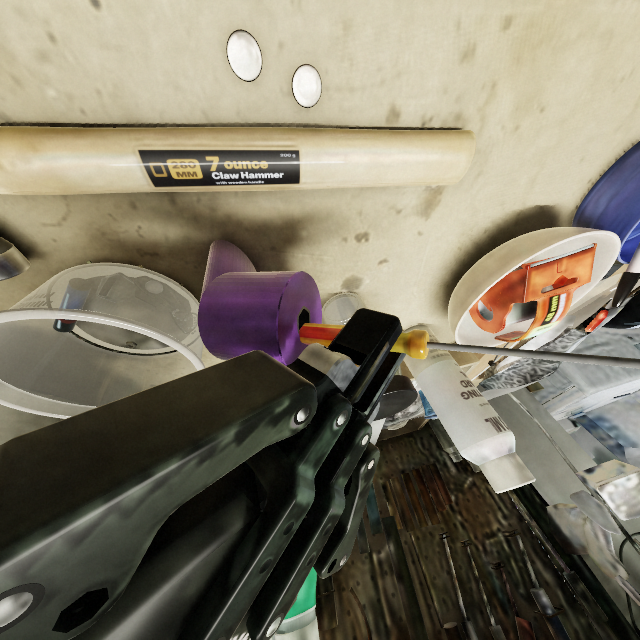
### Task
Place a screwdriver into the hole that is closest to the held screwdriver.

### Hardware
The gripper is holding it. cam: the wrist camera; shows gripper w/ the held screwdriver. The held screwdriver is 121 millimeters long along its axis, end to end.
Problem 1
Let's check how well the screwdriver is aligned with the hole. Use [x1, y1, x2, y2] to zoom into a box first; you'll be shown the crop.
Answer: [270, 290, 370, 390]
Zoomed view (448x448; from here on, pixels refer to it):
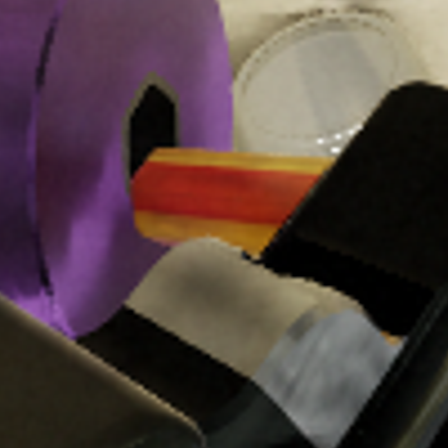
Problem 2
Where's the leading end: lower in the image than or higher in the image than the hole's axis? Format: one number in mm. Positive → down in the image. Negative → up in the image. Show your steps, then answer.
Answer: Leading end at (156, 195), hole at (153, 142)
Gap along the axis ≈ 1.8 mm
Pushed straight in, it lands at (142, 194)
Its miss has a component of 53.2 px down in the image
Scale that way ≈ 8.18 px/mm
Offset = 53.2 / 8.18 = 6.5 mm
Final answer: 6.5
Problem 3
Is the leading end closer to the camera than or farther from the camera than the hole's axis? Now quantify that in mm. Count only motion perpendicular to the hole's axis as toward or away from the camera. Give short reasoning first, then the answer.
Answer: Leading end at (156, 195), hole at (153, 142)
Gap along the axis ≈ 1.8 mm
Pushed straight in, it lands at (142, 194)
Its miss has a component of 6.1 px closer to the camera
Scale that way ≈ 3.55 px/mm
Offset = 6.1 / 3.55 = 1.7 mm
Final answer: 1.7 mm closer
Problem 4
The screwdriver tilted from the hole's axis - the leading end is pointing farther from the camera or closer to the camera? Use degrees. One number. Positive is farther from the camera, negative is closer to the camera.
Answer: 14
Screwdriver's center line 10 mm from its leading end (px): (223, 202)
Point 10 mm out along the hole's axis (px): (228, 147)
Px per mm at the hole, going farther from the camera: 3.5
